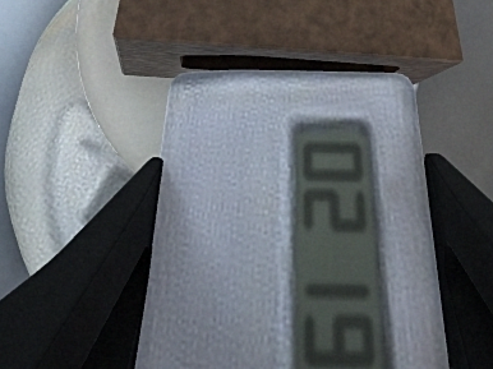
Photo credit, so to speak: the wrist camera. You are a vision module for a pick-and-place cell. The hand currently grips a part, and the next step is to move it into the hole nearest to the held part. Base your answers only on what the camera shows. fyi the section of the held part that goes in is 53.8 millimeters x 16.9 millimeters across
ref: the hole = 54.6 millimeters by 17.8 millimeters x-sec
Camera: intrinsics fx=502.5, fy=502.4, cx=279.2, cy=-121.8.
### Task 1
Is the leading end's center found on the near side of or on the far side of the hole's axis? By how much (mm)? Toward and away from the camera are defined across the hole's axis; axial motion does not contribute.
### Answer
10.9 mm to the near side
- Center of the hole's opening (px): [290, 67]
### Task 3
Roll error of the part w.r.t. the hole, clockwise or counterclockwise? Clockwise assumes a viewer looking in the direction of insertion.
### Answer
Counterclockwise
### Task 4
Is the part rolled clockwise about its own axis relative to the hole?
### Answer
No
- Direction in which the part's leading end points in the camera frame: [0.02, -0.83, 0.55]
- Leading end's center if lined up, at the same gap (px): [290, 86]
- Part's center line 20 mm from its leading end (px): [292, 180]
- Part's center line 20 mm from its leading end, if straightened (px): [291, 180]
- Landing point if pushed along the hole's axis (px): [292, 56]
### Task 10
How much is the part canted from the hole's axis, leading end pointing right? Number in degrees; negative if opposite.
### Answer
0
